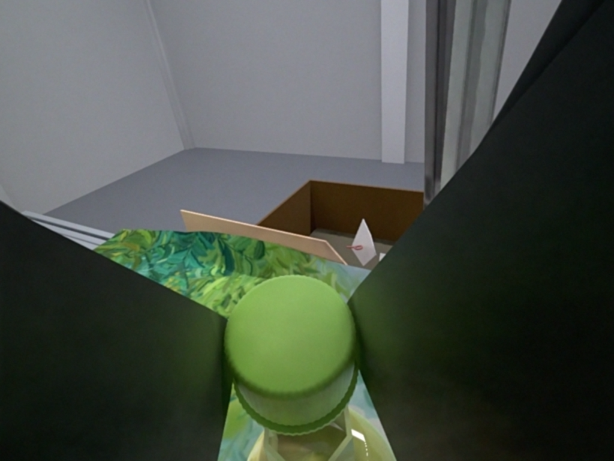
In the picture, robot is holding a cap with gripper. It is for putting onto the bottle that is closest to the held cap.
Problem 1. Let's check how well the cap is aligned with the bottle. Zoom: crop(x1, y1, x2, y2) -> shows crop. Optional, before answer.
crop(180, 201, 440, 461)
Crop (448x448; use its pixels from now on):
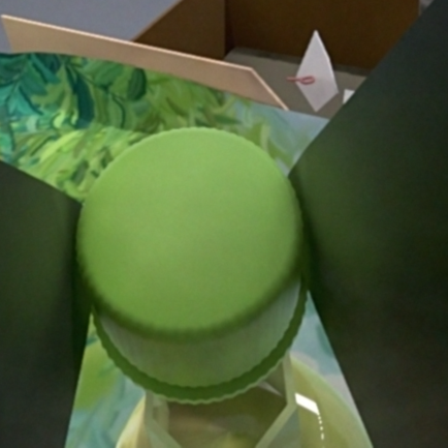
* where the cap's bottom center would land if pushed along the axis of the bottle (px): (217, 367)
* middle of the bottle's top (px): (219, 382)
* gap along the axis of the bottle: 22.7 mm
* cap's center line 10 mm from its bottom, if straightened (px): (190, 235)

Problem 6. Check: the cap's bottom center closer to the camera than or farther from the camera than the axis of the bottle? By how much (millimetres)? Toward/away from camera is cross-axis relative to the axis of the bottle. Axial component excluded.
2.7 mm farther

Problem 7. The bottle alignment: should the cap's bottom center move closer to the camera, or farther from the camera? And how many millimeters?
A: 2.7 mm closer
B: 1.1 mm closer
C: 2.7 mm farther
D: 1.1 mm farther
A

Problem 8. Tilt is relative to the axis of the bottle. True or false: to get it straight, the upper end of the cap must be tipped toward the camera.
False

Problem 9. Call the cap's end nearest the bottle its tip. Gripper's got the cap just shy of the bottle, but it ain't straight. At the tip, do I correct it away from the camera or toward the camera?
Toward
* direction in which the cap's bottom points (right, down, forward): [0.05, 0.69, 0.72]
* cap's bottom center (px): (199, 281)
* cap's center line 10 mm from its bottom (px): (194, 251)
